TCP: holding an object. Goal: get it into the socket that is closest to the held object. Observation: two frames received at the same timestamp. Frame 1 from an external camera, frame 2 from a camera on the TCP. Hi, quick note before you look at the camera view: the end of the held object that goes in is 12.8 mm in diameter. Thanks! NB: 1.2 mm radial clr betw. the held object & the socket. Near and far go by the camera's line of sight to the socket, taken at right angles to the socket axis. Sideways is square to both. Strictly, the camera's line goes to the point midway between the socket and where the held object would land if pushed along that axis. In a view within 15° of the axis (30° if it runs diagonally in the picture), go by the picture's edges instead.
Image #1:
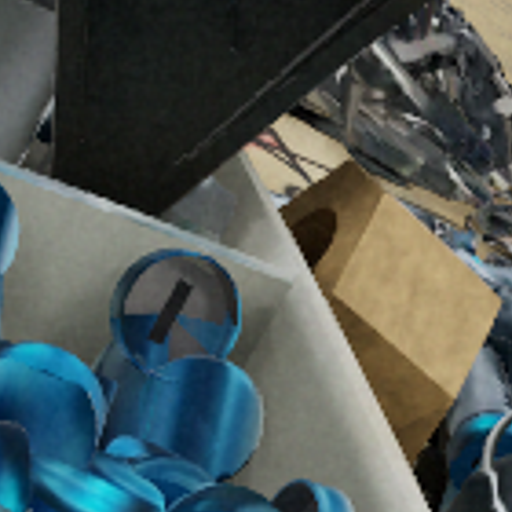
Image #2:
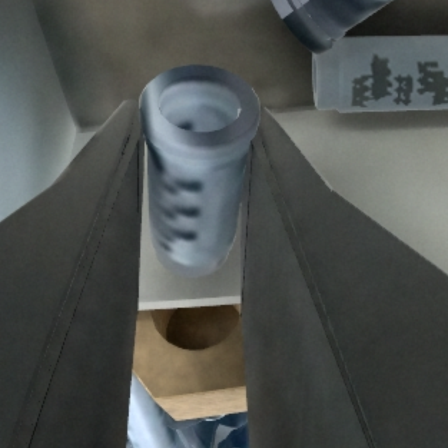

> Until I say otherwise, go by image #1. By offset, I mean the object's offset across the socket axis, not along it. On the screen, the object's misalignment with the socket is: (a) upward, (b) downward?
(b) downward

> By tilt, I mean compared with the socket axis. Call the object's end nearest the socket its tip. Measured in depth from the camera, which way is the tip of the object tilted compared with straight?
Toward the camera

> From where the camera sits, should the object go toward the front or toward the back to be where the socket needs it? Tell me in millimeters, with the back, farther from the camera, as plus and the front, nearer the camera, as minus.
-1.9 mm

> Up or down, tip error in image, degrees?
Up 10°
